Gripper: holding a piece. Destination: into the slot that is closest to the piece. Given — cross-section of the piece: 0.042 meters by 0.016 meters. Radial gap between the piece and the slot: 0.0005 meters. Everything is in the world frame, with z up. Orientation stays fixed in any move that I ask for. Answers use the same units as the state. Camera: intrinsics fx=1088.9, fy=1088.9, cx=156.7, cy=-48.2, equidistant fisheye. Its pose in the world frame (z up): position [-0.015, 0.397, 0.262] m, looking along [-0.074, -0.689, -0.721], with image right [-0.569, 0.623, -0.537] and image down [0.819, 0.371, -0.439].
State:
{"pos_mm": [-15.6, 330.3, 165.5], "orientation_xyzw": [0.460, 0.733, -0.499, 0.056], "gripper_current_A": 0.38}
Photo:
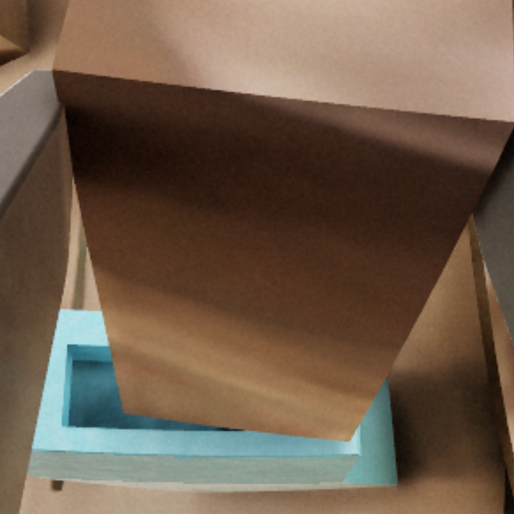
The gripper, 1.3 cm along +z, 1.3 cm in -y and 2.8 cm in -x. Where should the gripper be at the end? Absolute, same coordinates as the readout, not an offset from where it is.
[-43.6, 317.3, 178.5]

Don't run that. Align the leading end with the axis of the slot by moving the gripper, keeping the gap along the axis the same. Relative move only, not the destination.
[6.1, -9.0, 6.2]
